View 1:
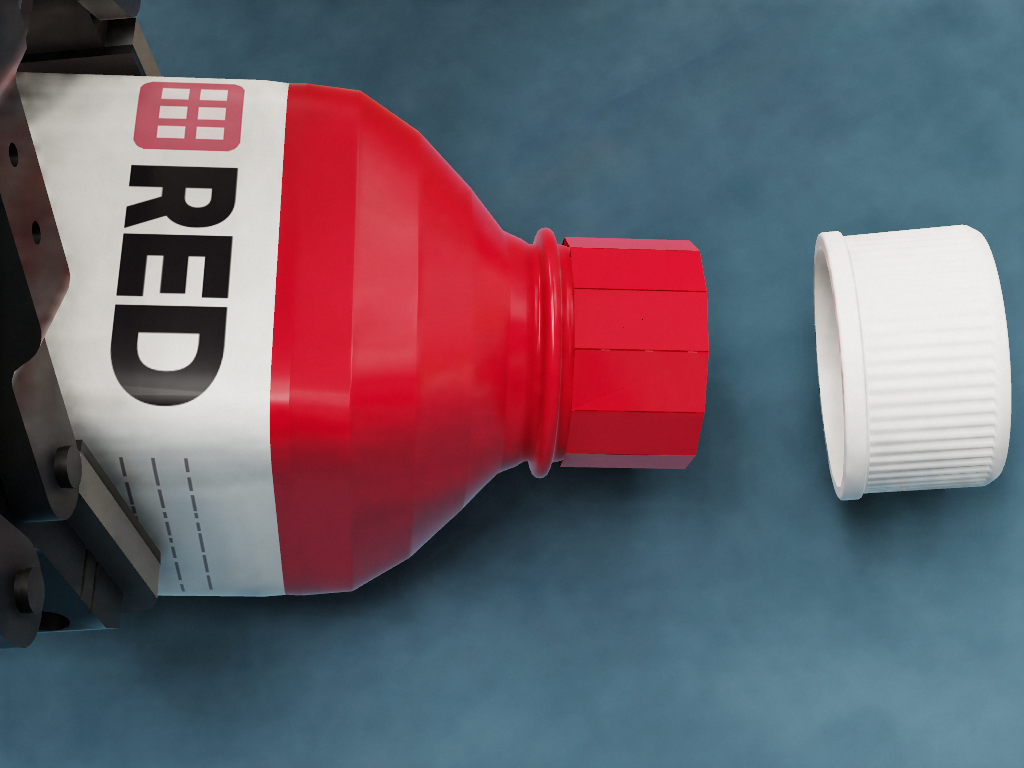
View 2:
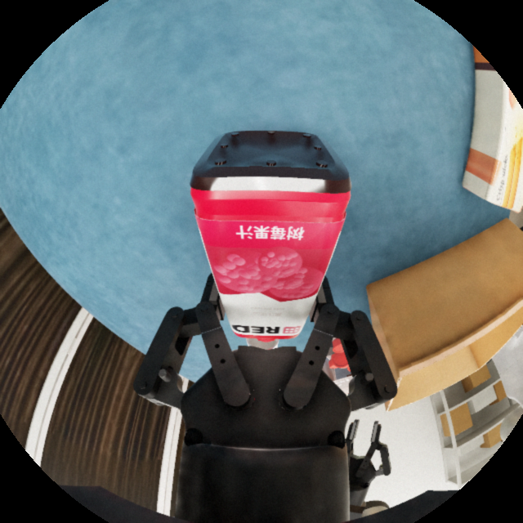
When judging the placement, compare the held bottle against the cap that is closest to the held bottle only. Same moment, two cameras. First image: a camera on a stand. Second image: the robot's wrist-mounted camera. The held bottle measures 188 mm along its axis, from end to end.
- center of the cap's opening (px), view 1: [828, 367]
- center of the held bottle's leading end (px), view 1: [687, 354]
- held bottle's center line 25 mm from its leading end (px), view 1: [517, 351]
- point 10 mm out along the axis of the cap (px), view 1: [758, 372]
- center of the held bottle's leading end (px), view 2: [266, 328]
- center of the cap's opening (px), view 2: [262, 336]
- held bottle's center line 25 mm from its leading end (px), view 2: [266, 318]
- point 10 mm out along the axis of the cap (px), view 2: [262, 332]
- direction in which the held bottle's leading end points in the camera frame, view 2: [0.01, 0.64, 0.77]
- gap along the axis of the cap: 20.0 mm
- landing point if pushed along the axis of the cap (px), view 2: [266, 337]
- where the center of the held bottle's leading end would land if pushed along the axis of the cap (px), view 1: [825, 343]
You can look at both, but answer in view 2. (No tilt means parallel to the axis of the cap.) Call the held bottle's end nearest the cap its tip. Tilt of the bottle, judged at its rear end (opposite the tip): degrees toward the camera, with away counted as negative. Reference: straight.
11°
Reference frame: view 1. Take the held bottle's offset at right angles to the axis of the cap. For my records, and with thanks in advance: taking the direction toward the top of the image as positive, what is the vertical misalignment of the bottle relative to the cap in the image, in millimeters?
+3.4 mm
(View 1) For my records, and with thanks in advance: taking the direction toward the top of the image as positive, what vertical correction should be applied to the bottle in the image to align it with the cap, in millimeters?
-3.4 mm
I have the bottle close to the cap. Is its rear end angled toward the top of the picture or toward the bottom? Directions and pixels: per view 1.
Top
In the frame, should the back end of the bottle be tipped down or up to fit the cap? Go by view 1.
down
